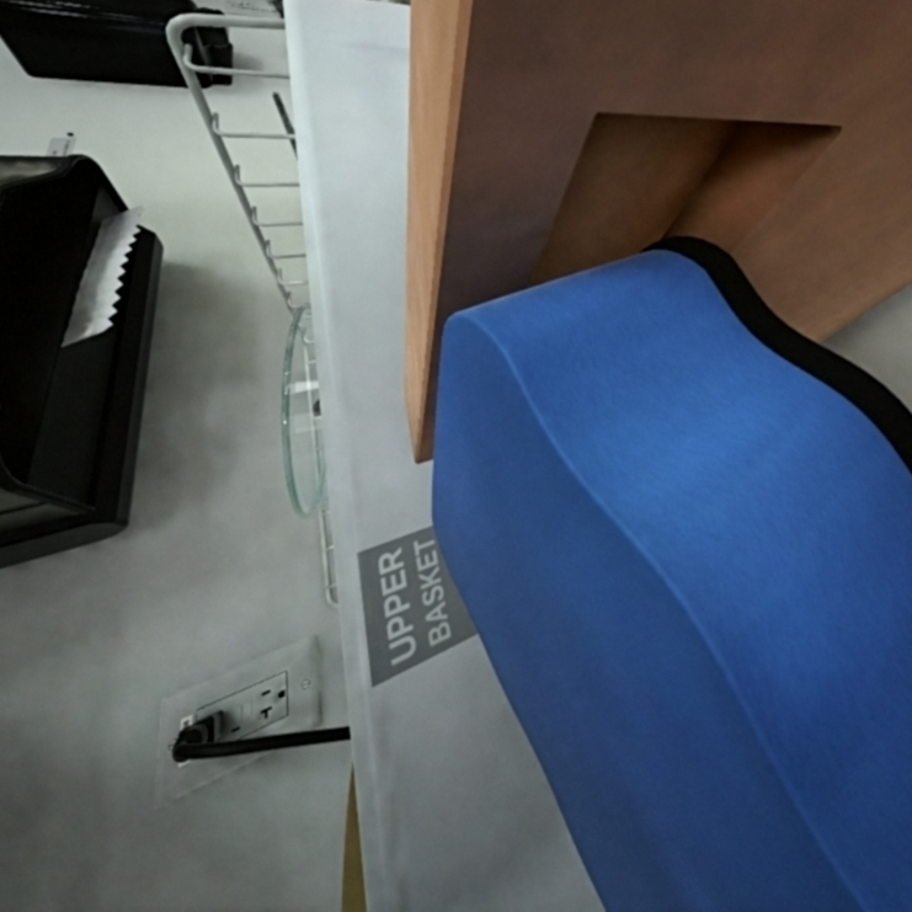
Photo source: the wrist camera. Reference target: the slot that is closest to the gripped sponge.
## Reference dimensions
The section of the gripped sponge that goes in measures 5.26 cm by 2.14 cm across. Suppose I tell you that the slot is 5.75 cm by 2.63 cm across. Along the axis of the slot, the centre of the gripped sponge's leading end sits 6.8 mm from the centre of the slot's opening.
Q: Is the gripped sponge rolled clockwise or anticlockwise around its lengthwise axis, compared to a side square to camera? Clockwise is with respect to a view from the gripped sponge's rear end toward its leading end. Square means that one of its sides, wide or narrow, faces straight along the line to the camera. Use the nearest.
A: Clockwise

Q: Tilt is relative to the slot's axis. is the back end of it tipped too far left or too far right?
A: right

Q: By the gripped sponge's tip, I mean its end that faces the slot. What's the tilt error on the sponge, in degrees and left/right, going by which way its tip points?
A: 16° left

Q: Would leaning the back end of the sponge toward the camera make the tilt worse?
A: Yes

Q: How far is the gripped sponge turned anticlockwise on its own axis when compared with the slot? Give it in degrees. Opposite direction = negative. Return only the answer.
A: -1
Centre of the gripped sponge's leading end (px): (520, 402)
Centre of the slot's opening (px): (609, 312)
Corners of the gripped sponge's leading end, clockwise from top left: (437, 298), (654, 229), (554, 444), (428, 522)
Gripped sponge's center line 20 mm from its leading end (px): (631, 570)
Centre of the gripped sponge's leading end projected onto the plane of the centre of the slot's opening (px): (505, 351)
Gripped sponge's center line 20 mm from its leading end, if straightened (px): (580, 602)
